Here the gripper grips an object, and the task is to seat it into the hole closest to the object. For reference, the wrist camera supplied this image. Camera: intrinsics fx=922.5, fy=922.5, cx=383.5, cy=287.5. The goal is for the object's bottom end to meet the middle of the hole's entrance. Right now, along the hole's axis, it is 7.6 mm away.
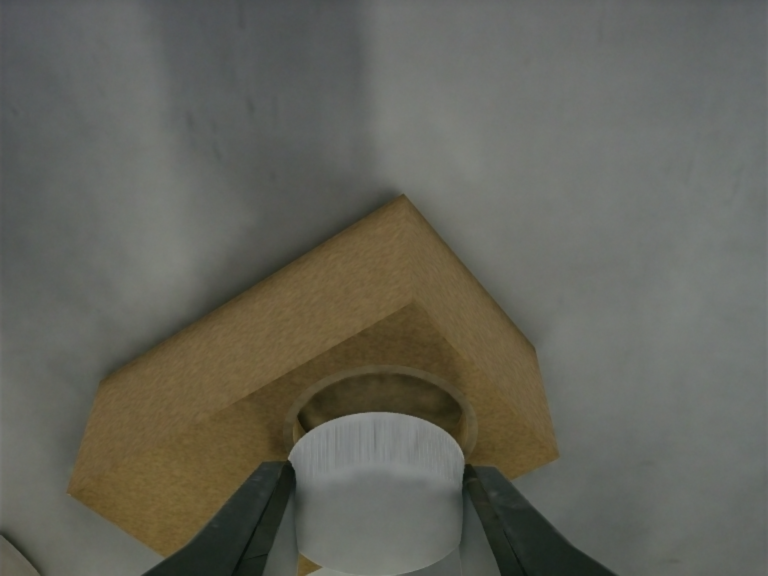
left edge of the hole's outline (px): (293, 438)
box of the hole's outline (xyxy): [293, 372, 467, 491]
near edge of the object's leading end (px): (373, 411)
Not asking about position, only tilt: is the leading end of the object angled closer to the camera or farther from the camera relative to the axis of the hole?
closer
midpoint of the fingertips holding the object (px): (377, 456)
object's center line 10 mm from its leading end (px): (377, 523)
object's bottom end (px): (375, 468)
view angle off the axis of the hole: 48 deg
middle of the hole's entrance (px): (380, 435)
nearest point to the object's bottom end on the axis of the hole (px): (381, 471)
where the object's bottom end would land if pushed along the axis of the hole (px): (374, 432)
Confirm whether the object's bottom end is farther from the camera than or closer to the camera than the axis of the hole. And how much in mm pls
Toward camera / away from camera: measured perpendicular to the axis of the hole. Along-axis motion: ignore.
closer, 0.7 mm
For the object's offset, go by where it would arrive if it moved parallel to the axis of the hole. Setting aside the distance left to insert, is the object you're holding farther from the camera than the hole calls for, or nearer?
Nearer
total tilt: 4 deg
